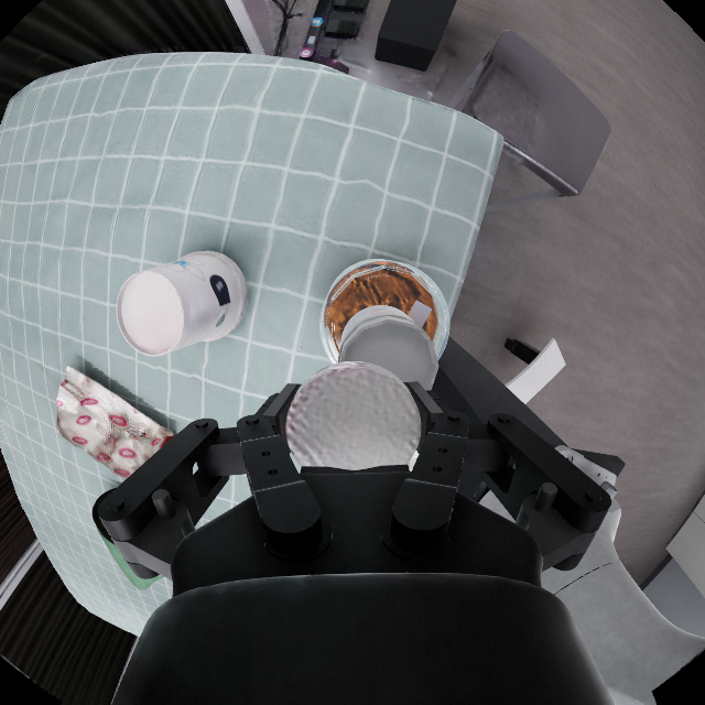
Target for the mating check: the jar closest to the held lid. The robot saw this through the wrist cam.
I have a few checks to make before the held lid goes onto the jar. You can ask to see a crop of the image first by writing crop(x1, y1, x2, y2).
crop(200, 220, 500, 520)
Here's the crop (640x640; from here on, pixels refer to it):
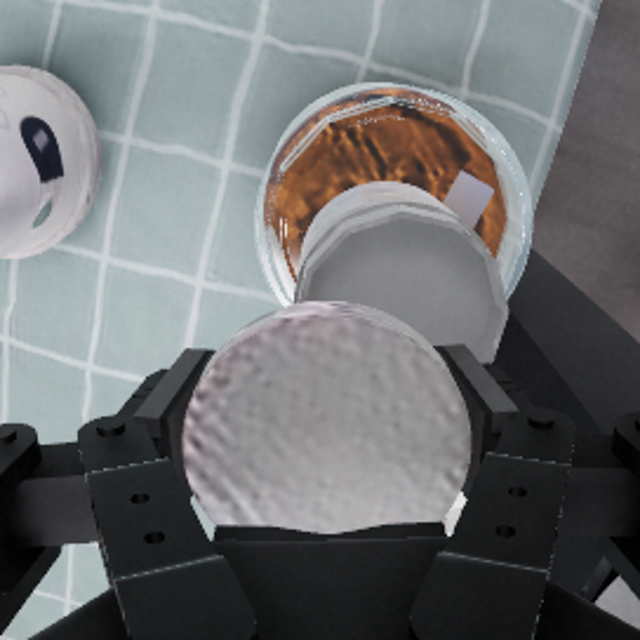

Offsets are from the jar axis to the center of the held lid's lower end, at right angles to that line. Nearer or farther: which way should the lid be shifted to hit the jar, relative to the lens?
Nearer

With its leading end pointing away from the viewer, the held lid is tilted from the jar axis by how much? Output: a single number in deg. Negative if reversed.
5
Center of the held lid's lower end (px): x=326, y=432
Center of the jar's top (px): x=403, y=318
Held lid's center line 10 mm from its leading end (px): x=327, y=455
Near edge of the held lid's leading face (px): x=298, y=302
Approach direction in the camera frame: [-0.02, -0.30, 0.95]
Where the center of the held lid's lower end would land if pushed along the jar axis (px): x=323, y=380
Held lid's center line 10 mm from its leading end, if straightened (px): x=327, y=459
